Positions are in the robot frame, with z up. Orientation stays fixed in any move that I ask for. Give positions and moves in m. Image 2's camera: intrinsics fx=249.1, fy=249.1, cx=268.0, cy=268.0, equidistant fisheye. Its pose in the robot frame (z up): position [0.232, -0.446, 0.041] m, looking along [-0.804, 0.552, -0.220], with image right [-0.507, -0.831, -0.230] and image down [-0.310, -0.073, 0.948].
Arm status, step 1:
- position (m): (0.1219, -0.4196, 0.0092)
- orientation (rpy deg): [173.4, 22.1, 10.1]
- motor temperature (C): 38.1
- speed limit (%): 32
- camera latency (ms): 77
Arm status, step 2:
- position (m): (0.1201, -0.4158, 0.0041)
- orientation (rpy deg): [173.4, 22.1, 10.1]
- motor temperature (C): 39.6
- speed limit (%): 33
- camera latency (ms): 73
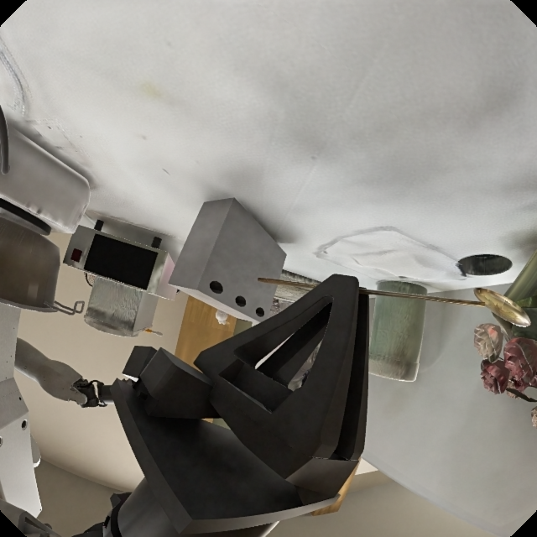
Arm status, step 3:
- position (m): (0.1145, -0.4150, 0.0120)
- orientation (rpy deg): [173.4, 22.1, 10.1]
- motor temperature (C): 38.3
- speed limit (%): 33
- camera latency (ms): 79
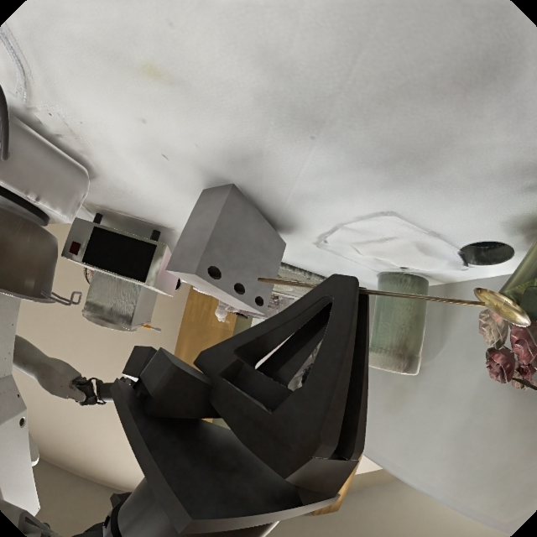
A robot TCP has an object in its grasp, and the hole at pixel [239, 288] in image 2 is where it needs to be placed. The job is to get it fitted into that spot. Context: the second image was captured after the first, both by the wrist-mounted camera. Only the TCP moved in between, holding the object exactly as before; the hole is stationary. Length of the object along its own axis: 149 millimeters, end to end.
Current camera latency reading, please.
79 ms
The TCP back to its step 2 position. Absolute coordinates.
(0.1201, -0.4158, 0.0041)
